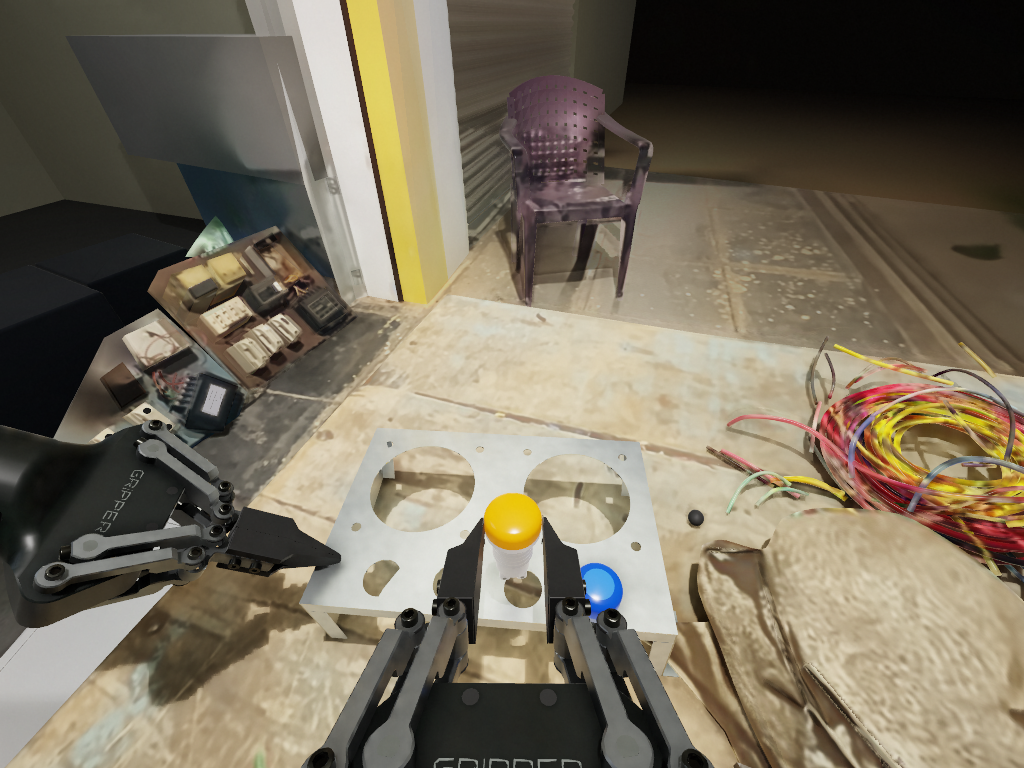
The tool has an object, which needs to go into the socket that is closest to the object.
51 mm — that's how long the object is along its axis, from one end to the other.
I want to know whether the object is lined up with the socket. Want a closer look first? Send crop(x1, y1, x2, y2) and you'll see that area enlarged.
crop(450, 470, 610, 630)
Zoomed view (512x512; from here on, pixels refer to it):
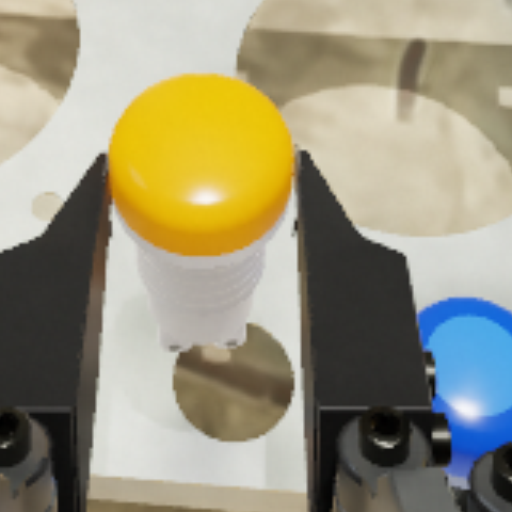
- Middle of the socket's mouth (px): [233, 378]
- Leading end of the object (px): [200, 321]
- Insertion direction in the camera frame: [0.01, 0.76, 0.65]
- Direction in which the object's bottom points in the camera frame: [0.00, 0.80, 0.60]
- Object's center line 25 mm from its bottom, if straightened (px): [199, 244]
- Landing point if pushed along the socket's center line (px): [200, 378]
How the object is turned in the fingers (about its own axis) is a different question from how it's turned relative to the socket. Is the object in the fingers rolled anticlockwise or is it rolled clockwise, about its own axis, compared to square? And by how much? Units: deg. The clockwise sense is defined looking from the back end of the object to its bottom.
5° anticlockwise
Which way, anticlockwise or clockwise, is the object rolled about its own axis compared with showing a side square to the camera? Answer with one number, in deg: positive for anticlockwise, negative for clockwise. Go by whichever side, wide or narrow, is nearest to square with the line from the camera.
+5
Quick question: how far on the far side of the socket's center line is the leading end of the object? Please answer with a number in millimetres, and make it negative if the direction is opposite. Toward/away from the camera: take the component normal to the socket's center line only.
0
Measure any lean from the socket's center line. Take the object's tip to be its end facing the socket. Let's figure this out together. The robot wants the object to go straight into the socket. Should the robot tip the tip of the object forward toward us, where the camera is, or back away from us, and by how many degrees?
Back away from us, 4 degrees.
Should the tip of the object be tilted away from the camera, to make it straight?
Yes
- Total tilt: 4°
